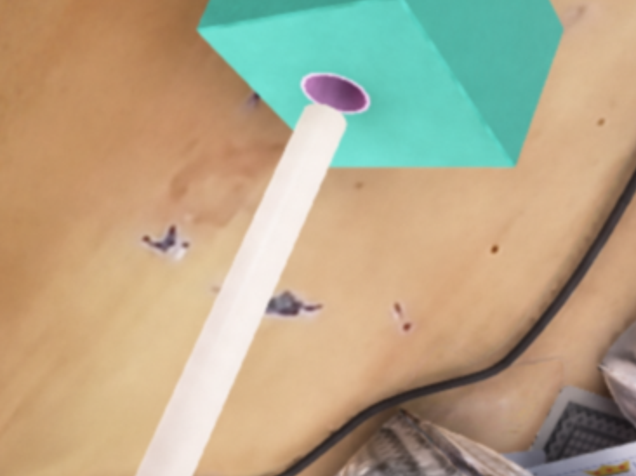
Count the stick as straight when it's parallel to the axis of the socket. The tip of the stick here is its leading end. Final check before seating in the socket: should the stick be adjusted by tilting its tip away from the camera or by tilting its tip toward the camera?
It should be adjusted by tilting its tip 6° toward the camera.

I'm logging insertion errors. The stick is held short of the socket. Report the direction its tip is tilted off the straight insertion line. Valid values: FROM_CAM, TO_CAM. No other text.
FROM_CAM

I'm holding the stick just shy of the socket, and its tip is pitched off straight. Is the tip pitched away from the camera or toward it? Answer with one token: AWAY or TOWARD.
AWAY
